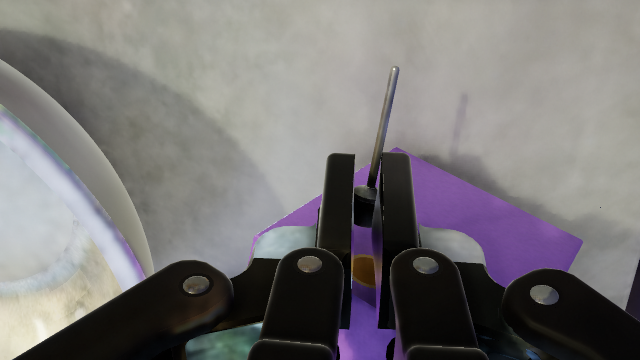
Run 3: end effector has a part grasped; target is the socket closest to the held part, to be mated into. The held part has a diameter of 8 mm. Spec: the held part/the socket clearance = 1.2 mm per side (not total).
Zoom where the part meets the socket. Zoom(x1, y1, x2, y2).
zoom(210, 80, 470, 340)
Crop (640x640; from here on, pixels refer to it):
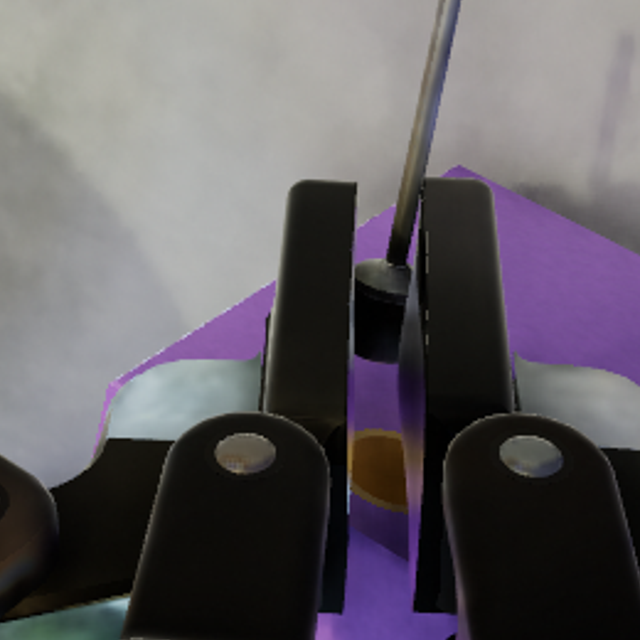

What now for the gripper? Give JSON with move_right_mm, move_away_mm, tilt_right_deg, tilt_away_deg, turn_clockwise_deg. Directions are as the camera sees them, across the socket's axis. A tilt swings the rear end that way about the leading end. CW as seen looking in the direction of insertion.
{"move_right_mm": 5.4, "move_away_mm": -3.6, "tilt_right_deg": 6, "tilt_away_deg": -8, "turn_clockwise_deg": 0}

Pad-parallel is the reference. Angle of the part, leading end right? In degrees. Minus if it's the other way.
-8
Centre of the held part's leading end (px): (377, 349)
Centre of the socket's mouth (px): (394, 470)
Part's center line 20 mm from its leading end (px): (417, 157)
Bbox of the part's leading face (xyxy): [341, 333, 413, 366]
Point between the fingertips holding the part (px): (387, 253)
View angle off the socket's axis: 54°
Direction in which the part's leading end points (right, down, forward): [-0.16, 0.92, 0.36]
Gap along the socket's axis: 10.4 mm
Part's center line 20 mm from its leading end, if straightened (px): (435, 174)
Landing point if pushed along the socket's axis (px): (350, 432)
